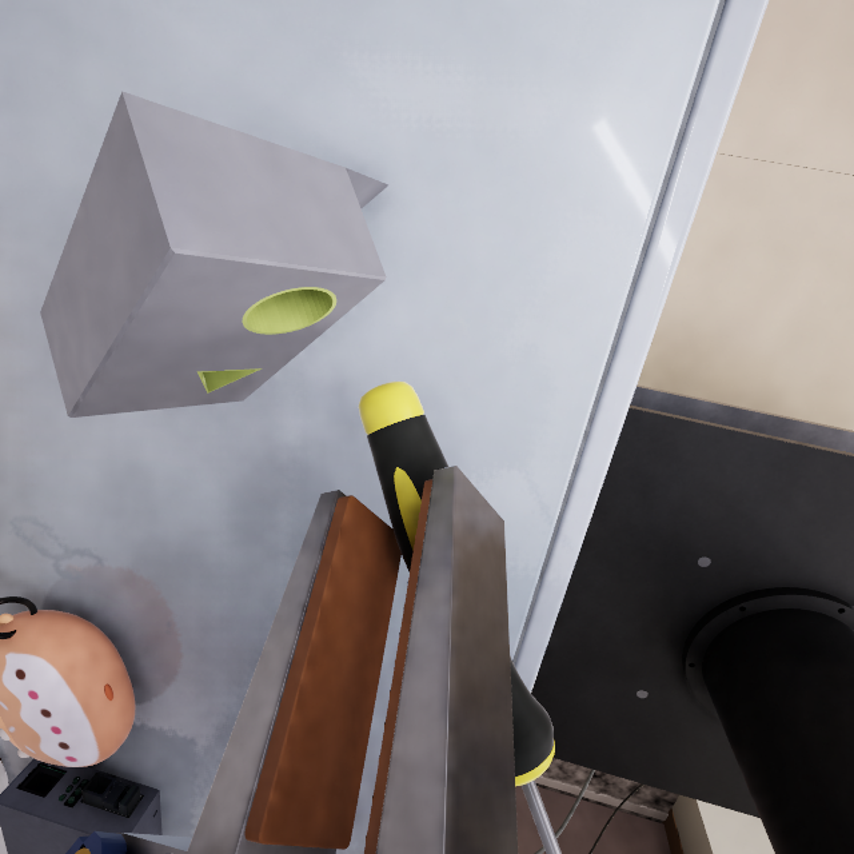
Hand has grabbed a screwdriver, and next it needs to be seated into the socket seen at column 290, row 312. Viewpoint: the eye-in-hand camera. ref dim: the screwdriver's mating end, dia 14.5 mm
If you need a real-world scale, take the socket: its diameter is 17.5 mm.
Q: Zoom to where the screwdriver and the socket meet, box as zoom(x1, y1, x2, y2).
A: zoom(180, 160, 530, 510)
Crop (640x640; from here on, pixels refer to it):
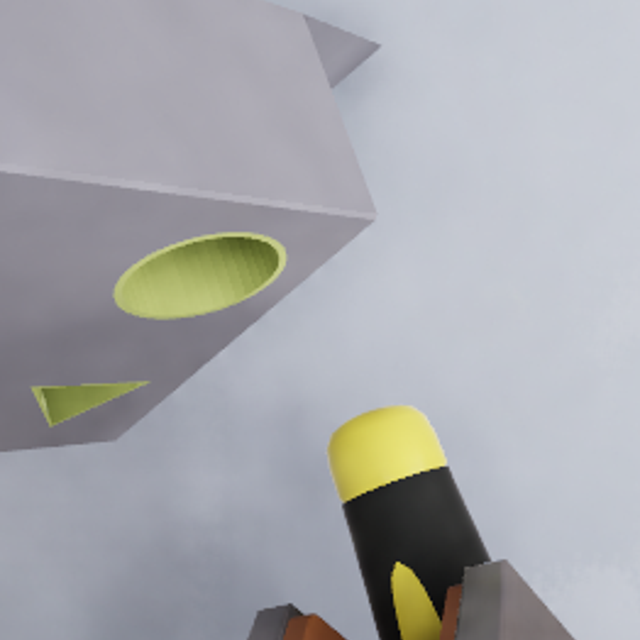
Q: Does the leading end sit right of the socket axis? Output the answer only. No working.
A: yes
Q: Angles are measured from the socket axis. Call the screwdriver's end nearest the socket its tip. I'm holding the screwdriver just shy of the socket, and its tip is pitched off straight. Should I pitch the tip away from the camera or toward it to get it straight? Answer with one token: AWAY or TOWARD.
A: AWAY
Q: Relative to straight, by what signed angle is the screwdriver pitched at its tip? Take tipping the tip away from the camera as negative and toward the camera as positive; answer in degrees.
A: +4°
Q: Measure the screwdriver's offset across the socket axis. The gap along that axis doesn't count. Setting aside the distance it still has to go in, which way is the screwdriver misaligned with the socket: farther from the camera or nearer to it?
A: Farther
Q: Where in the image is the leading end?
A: x=368, y=413
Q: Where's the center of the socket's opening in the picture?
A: x=202, y=278
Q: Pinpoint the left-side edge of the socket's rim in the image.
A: x=124, y=302
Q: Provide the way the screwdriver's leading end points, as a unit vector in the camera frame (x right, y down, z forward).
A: [-0.35, -0.93, 0.07]
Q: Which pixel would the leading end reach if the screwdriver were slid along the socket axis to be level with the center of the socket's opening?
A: x=319, y=278
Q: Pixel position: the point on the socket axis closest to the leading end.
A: x=254, y=429
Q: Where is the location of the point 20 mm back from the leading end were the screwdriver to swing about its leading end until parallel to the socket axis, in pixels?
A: x=425, y=570
